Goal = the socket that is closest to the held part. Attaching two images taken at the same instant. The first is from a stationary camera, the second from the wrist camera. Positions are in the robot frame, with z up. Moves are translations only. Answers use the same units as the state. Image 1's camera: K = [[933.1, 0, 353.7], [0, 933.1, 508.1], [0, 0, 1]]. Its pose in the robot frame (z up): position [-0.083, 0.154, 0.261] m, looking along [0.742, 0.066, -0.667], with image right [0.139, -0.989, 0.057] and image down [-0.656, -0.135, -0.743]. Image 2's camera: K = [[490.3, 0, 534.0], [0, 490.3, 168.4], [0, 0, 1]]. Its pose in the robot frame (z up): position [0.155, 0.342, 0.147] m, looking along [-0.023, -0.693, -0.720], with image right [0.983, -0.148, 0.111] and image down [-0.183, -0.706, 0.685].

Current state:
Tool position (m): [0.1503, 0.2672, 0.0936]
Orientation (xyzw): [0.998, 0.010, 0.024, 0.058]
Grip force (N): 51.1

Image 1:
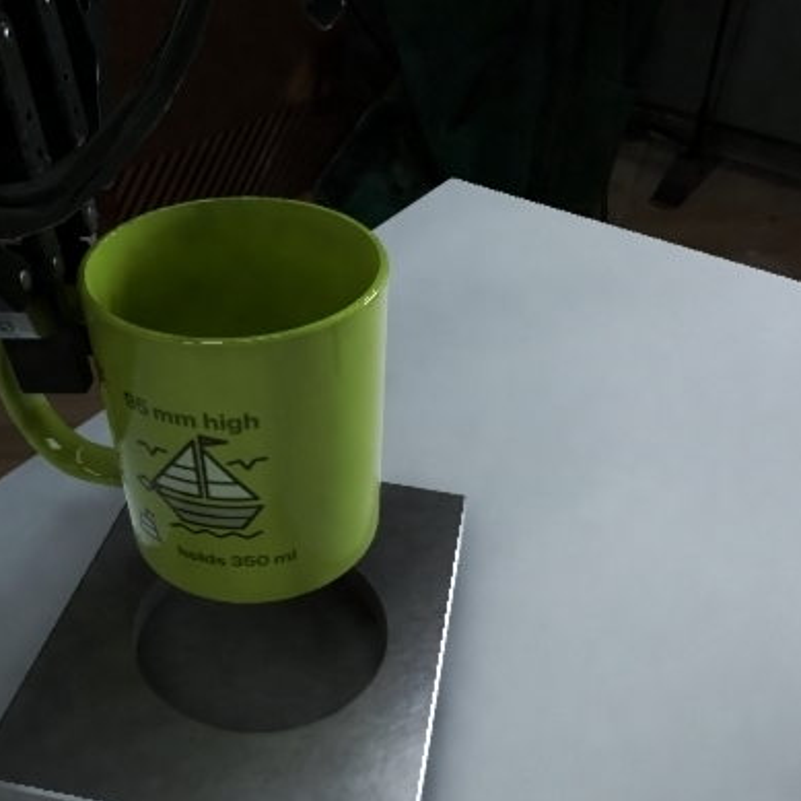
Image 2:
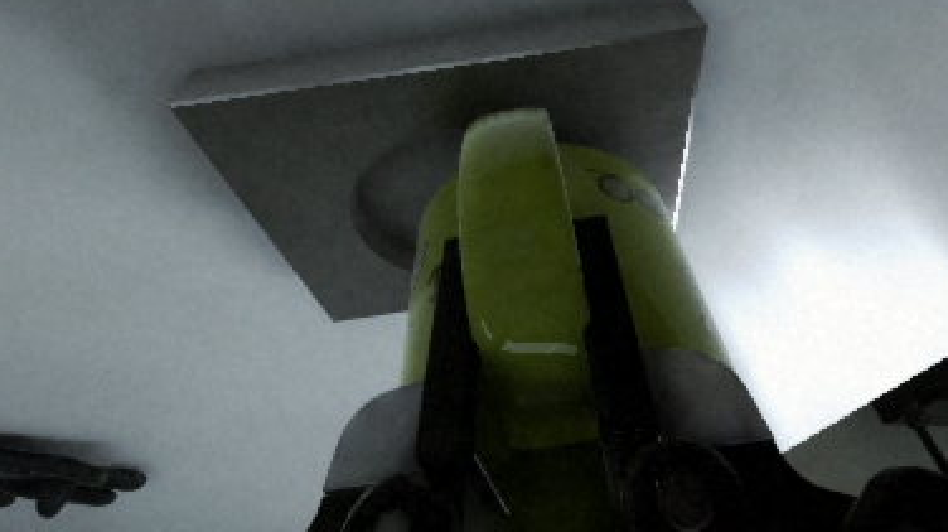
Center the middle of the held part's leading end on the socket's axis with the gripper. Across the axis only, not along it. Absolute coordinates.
[0.1217, 0.2599, 0.0936]

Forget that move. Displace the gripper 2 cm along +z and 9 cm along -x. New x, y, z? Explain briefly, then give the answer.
Now at [0.1503, 0.2672, 0.0936]
Move by [-0.0900, 0.0000, 0.0200]
x: 0.1503 - 0.0900 = 0.0603
y: 0.2672 + 0.0000 = 0.2672
z: 0.0936 + 0.0200 = 0.1136
Final answer: [0.0603, 0.2672, 0.1136]
